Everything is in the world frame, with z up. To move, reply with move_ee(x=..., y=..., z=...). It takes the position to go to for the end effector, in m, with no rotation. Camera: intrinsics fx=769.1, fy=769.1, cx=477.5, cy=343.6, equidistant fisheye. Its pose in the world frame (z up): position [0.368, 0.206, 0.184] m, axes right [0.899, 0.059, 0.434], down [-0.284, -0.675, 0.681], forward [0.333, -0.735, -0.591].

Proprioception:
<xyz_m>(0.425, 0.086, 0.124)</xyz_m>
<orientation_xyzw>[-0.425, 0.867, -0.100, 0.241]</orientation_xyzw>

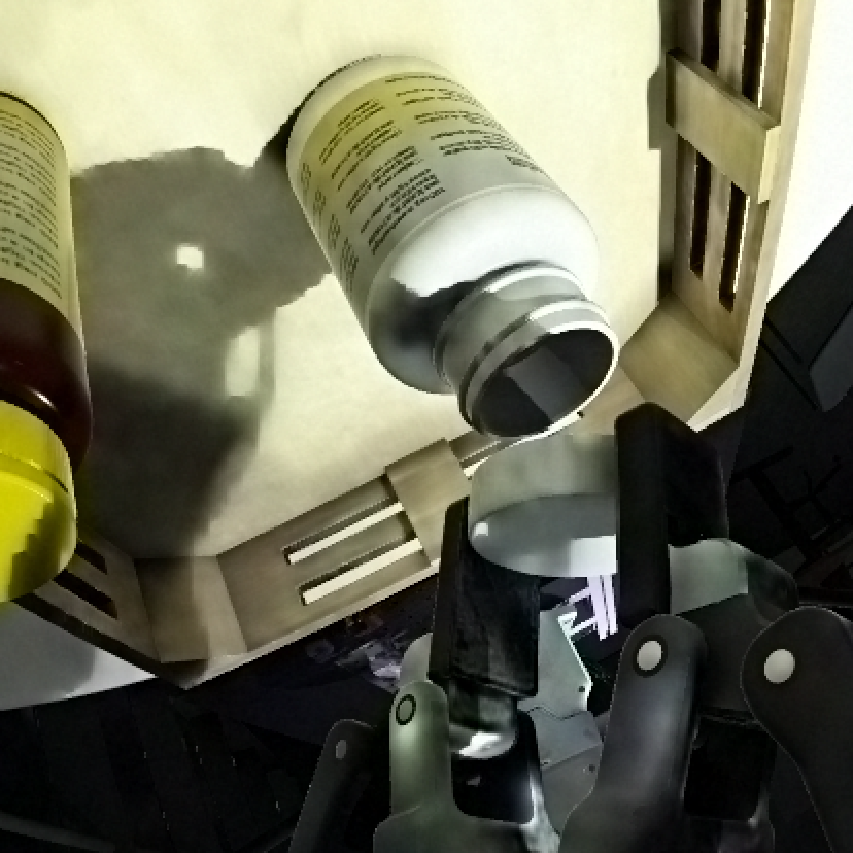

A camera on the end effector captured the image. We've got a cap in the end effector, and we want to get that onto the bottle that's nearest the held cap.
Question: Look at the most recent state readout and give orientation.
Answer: [-0.425, 0.867, -0.100, 0.241]
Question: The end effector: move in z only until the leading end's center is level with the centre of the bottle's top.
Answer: move_ee(x=0.425, y=0.086, z=0.100)
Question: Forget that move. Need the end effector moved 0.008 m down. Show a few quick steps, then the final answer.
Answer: Now at (0.425, 0.086, 0.124)
Move by (0.000, 0.000, -0.008)
x: 0.425 + 0.000 = 0.425
y: 0.086 + 0.000 = 0.086
z: 0.124 - 0.008 = 0.116
=> move_ee(x=0.425, y=0.086, z=0.116)
